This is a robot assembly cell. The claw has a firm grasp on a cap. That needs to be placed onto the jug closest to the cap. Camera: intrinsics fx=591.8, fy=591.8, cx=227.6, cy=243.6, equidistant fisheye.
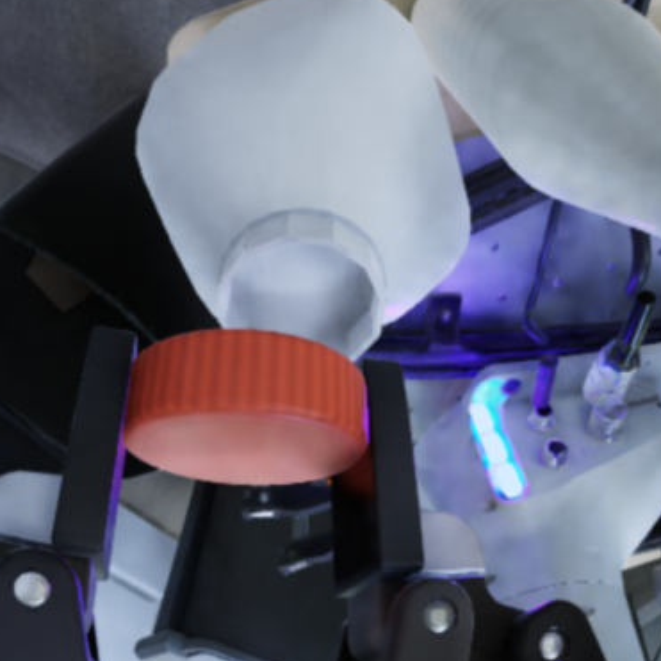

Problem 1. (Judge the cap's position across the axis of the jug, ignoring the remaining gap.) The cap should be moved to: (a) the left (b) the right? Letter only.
b

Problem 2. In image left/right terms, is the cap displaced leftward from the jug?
Yes

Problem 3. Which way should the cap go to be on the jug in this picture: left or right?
right

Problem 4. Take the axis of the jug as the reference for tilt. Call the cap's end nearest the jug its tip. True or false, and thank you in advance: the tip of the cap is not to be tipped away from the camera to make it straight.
False

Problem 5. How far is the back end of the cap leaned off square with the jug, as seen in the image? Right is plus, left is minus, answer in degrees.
5°

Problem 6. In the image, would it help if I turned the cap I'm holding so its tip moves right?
Yes

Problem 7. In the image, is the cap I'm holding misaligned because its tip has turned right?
No
